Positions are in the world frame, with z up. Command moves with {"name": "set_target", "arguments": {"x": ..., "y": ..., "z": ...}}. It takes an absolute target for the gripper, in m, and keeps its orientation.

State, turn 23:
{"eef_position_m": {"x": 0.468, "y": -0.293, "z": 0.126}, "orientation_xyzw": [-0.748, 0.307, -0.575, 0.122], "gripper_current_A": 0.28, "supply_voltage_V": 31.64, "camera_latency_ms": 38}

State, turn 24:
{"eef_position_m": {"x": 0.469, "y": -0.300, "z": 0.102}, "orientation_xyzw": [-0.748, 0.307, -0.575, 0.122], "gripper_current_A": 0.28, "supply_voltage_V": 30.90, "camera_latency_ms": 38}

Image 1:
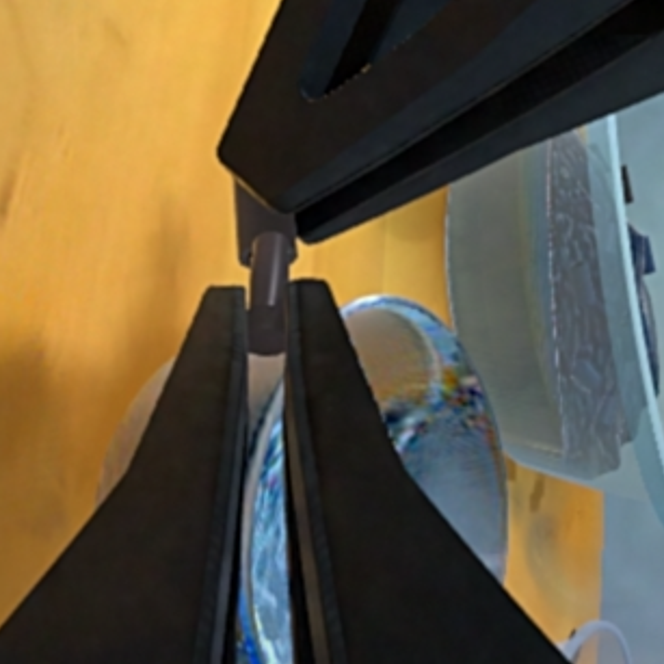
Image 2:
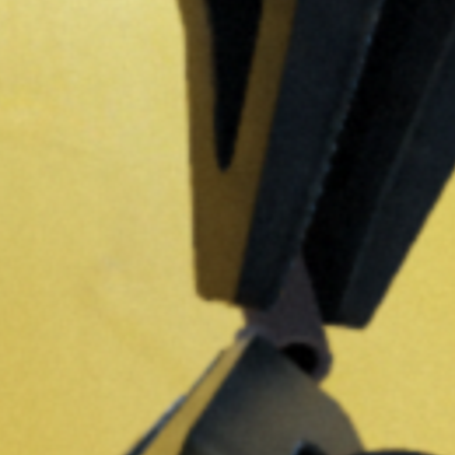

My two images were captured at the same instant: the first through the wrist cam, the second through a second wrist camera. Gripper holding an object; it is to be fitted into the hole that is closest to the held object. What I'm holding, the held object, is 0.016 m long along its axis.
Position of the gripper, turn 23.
{"x": 0.468, "y": -0.293, "z": 0.126}

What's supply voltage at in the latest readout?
30.90 V
